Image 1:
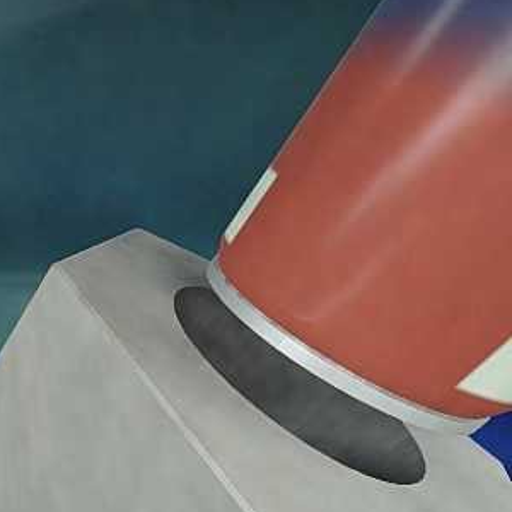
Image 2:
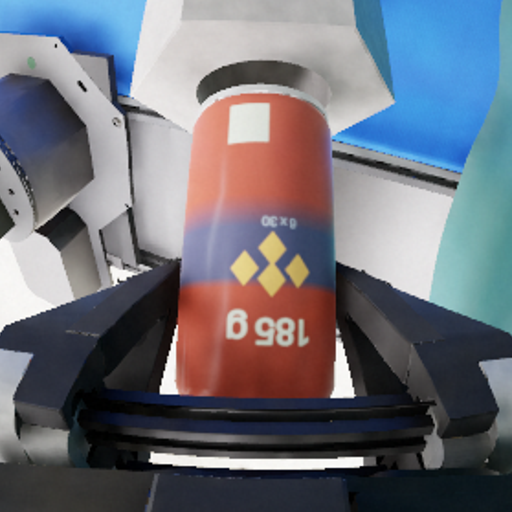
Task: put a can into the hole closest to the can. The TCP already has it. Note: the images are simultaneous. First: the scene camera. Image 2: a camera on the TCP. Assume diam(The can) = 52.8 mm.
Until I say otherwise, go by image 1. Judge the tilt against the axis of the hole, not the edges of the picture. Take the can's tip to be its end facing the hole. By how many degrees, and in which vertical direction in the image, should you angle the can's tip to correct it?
4° up
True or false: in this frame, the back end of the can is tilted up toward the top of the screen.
True
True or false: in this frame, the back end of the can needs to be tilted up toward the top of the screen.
False
